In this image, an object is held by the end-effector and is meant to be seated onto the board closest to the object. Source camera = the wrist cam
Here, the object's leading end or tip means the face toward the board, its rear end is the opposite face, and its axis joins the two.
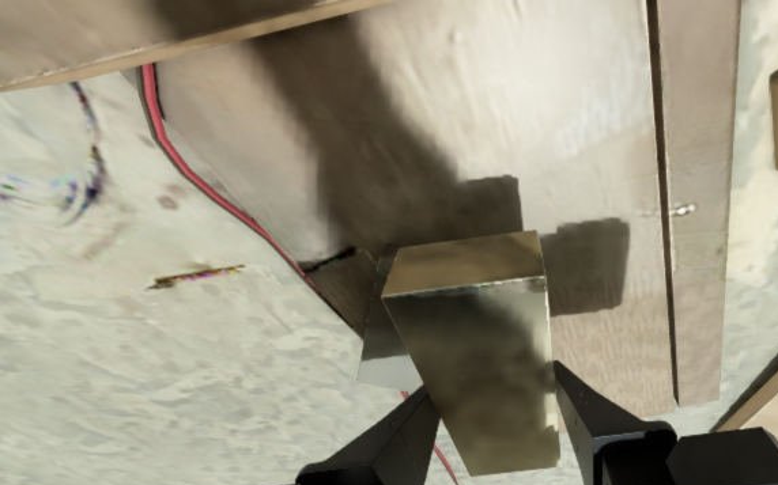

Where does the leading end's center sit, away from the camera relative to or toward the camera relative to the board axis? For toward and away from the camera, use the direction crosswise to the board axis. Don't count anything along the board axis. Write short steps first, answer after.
Leading end at (496, 355), board at (509, 312)
Gap along the axis ≈ 50.7 mm
Pushed straight on, it lands at (495, 301)
Its miss has a component of 11.1 px toward the camera
Scale that way ≈ 1.15 px/mm
Offset = 11.1 / 1.15 = 9.7 mm
Answer: Toward
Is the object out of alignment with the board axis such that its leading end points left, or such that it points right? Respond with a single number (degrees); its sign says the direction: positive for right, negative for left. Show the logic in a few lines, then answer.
Leading end at (496, 355)
30 mm back along its center line: (496, 399)
If it were straight, that would be at (497, 398)
The difference has a component of 0.7 px left
At about 1.99 px/mm, that's 0.7 / 1.99 = 0.4 mm
Its rear end leans asin(0.4 / 30) = 1° that way, so its leading end points right
Answer: 1
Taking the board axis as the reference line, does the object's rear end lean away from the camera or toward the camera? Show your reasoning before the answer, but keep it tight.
Leading end at (496, 355)
30 mm back along its center line: (496, 399)
If it were straight, that would be at (497, 398)
The difference has a component of 1.1 px away from the camera
At about 1.22 px/mm, that's 1.1 / 1.22 = 0.9 mm
Its rear end leans asin(0.9 / 30) = 2° that way, so its leading end points toward the camera
Answer: Away
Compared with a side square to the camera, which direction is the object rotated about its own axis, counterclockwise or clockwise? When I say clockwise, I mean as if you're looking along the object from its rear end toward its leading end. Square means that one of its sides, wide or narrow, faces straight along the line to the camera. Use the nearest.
Counterclockwise
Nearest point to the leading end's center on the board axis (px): (513, 366)
